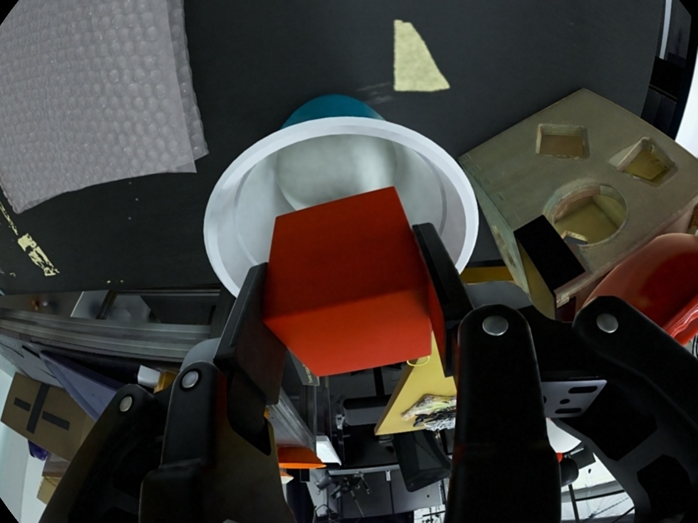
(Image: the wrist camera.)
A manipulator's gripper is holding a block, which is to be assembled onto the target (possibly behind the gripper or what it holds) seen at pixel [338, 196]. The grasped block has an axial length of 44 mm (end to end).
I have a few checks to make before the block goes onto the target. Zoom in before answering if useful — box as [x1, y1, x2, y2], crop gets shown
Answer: [250, 140, 480, 370]
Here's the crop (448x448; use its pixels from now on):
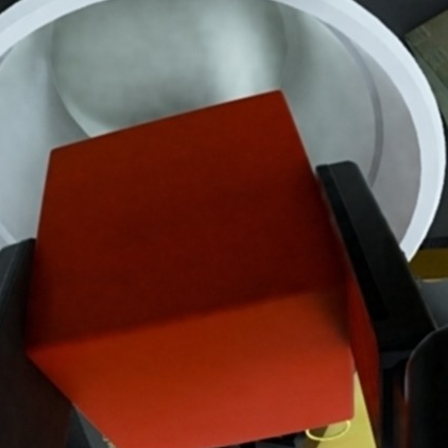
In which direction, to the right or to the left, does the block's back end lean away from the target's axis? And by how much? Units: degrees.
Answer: 0 deg
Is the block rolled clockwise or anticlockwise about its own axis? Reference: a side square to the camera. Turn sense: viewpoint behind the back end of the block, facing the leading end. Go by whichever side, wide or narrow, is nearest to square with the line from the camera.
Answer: Anticlockwise
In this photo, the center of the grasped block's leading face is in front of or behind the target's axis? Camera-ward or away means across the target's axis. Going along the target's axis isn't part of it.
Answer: Behind
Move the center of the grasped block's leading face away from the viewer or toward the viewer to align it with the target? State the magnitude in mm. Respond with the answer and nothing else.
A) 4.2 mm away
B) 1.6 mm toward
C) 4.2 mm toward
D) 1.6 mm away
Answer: C
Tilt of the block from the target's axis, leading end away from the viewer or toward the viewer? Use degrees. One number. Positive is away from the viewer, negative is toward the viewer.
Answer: -1
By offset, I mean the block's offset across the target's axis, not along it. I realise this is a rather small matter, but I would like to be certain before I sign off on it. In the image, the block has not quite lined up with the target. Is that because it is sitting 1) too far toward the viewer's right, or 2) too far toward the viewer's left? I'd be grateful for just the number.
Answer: 1
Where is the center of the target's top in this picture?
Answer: (173, 109)
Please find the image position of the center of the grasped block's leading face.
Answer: (191, 201)
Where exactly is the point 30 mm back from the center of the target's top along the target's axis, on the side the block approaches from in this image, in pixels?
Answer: (180, 190)
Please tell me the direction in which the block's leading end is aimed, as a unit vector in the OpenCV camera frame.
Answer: [-0.08, -0.72, 0.69]
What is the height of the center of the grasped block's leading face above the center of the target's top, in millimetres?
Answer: 29.0
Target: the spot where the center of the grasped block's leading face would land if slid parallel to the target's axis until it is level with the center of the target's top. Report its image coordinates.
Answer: (183, 122)
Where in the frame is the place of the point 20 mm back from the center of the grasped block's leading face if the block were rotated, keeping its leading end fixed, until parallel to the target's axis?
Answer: (199, 275)
